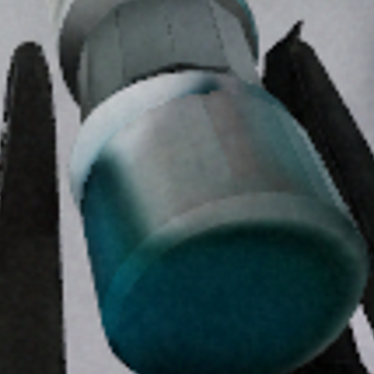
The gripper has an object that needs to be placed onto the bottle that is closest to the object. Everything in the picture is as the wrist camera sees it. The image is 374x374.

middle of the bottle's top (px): (180, 140)
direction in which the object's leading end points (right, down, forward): [-0.14, -0.63, 0.77]
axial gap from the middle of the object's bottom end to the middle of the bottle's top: 8 mm
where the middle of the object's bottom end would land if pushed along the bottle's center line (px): (178, 143)
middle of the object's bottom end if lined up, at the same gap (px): (187, 176)
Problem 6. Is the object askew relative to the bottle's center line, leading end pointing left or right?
left
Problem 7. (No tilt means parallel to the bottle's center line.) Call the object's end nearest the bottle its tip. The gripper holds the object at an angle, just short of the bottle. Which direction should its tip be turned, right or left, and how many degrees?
Right, 3 degrees
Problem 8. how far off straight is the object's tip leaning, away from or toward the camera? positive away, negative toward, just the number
-3°
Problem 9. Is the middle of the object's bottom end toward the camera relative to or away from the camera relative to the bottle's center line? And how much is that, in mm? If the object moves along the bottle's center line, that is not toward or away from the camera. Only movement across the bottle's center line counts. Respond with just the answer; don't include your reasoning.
away, 1 mm
